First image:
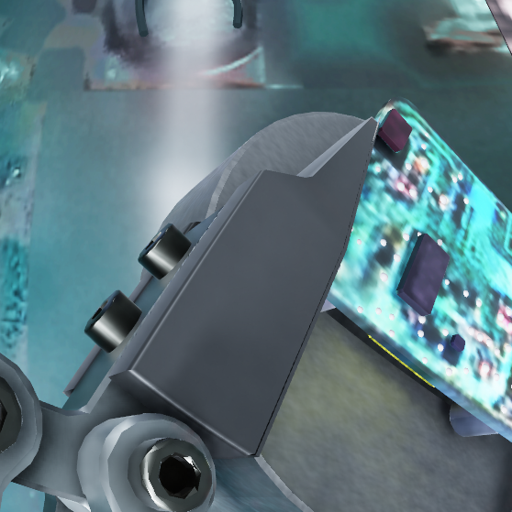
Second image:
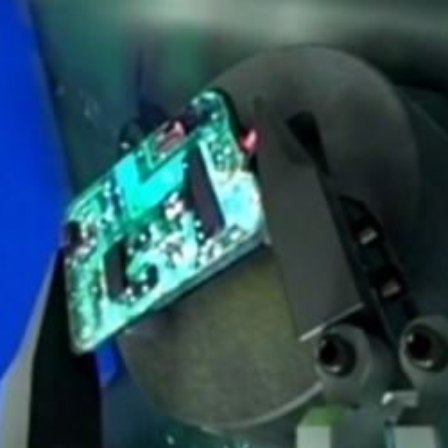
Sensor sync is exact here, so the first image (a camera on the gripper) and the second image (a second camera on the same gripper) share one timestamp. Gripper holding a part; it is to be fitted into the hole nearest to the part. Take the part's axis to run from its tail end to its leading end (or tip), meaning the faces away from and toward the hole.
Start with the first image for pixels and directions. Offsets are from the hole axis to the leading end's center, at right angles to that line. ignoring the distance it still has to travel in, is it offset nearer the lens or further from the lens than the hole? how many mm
nearer the lens, 12 mm
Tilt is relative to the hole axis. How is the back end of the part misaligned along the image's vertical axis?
Tilted down
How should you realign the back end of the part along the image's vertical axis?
Tilt it up
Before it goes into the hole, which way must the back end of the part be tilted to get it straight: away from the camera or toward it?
The back end must be tilted 5° away from the camera.
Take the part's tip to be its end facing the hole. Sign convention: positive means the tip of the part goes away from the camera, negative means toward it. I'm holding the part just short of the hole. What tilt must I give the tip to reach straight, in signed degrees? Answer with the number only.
-5
